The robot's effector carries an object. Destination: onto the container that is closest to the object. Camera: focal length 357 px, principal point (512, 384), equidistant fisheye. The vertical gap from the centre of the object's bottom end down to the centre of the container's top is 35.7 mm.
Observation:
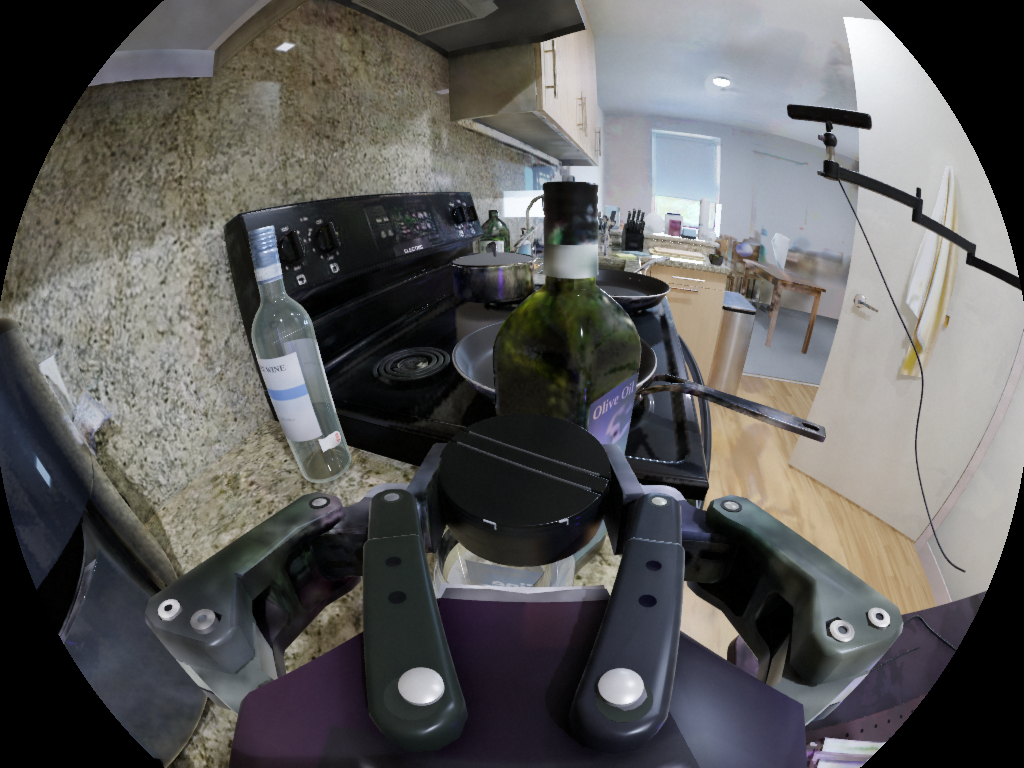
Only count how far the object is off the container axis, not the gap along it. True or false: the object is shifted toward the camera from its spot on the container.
True

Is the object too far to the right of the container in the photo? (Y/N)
Y

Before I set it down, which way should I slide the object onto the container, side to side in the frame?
Left

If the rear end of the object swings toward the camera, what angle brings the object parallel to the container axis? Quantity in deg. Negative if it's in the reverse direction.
1

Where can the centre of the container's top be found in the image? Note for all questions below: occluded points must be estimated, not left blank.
(492, 550)

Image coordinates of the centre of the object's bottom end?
(524, 502)

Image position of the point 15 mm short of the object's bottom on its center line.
(524, 470)

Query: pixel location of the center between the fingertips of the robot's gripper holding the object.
(525, 467)

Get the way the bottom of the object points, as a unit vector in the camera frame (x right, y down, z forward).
[0.02, 0.89, 0.46]

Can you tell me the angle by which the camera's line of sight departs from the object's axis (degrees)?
44

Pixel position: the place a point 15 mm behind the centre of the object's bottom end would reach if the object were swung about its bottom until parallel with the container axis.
(523, 471)

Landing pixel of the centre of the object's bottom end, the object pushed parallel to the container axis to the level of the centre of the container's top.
(524, 557)
